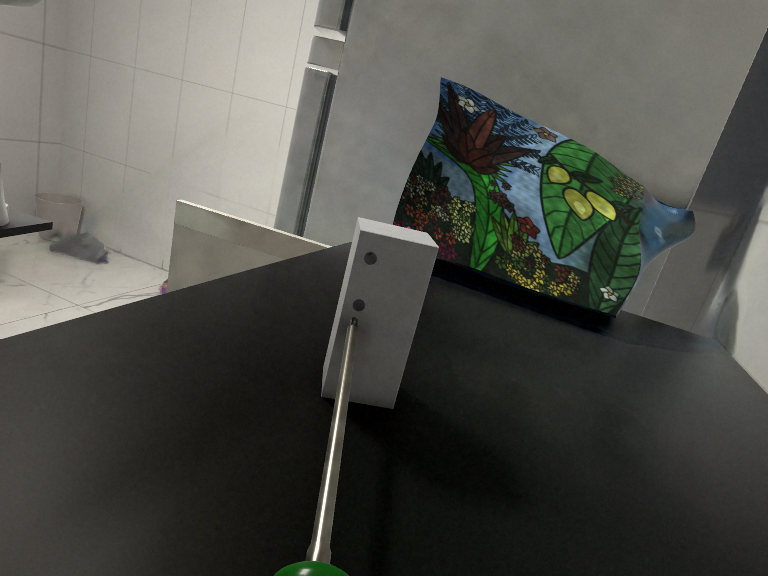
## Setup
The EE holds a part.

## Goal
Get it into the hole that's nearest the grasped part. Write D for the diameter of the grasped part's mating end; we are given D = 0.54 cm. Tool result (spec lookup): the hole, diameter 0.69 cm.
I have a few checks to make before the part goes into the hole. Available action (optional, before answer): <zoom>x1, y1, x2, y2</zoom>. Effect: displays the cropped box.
<zoom>310, 260, 410, 360</zoom>
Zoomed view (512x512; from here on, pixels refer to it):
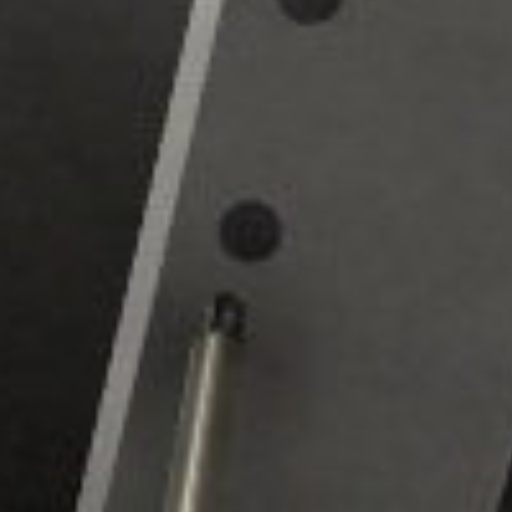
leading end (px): (226, 295)
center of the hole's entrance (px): (250, 231)
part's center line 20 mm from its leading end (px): (211, 391)
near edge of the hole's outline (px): (247, 200)
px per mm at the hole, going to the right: 9.5
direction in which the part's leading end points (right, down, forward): [0.02, -0.41, 0.91]
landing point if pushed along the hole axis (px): (226, 288)

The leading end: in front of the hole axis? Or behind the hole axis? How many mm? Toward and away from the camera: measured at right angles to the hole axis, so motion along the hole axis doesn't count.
behind, 6.1 mm

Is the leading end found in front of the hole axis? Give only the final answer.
no

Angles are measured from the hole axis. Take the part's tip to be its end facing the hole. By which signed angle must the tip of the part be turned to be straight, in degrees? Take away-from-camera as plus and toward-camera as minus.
+6°

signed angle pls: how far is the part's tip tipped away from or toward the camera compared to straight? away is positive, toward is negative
-6°

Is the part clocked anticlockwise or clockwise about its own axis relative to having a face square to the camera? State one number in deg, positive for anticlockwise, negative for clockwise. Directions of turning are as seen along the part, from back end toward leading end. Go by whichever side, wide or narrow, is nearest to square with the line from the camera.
-3

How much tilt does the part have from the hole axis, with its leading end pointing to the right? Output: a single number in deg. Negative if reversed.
+6

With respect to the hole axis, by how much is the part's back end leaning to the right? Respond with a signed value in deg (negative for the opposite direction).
-6
